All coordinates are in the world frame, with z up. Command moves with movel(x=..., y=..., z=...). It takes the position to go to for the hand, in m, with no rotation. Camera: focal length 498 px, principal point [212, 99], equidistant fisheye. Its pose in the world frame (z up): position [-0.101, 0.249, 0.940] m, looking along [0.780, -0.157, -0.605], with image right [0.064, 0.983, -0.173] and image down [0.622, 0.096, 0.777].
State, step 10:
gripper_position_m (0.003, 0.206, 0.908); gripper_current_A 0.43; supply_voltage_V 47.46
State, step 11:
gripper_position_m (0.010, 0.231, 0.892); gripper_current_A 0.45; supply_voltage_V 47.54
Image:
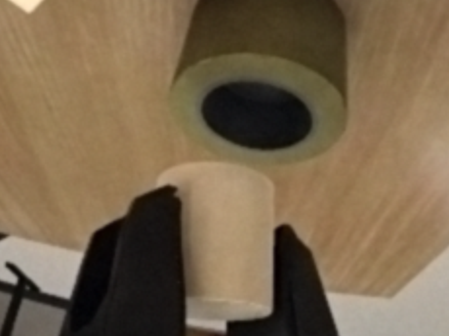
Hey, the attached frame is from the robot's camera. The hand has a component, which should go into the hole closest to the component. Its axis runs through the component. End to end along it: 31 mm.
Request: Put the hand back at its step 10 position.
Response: movel(x=0.003, y=0.206, z=0.908)
